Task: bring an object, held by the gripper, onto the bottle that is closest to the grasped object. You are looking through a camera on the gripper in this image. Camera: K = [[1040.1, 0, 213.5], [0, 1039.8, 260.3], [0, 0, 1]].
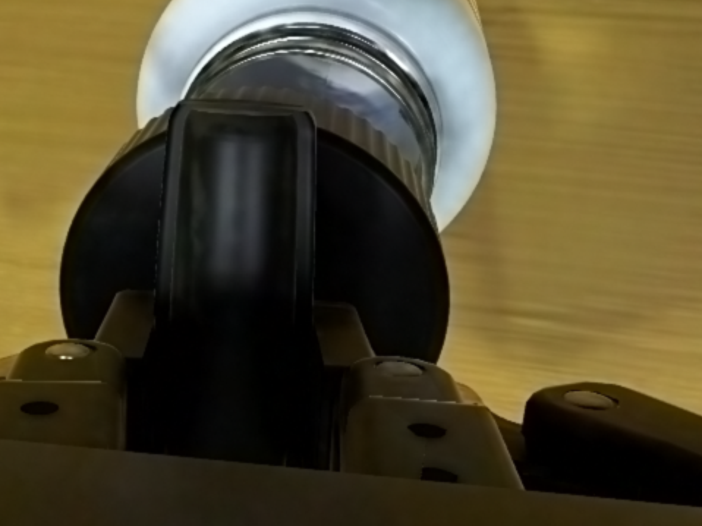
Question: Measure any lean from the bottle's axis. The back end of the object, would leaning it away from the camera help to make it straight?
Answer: Yes

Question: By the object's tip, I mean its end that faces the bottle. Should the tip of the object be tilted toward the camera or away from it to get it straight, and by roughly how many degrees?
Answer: Toward the camera, 5°

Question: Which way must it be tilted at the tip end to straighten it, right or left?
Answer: right

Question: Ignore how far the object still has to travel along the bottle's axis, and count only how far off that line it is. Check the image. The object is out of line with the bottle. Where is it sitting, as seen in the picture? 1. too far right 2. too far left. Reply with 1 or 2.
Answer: 2

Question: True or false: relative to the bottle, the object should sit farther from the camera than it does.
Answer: False

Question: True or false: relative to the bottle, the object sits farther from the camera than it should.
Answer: True
